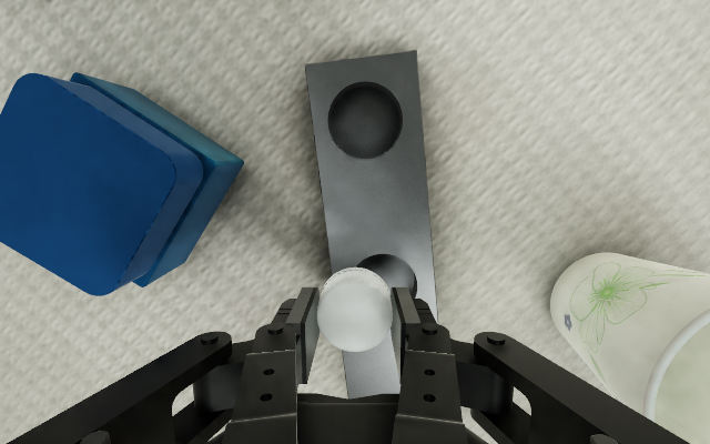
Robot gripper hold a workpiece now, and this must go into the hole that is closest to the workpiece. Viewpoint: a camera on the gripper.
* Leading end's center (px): (355, 301)
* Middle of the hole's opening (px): (382, 287)
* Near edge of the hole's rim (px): (381, 253)
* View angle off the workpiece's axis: 21°
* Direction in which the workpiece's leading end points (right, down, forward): [0.02, -0.16, 0.99]
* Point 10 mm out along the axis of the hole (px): (384, 295)
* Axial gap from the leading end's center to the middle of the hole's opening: 8.7 mm

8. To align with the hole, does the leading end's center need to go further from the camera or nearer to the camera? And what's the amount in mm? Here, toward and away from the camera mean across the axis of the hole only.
2.7 mm nearer

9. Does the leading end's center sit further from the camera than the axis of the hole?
Yes

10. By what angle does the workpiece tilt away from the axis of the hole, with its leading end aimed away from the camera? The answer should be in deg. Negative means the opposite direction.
1

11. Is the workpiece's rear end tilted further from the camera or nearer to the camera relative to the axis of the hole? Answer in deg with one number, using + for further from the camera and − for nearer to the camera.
-1
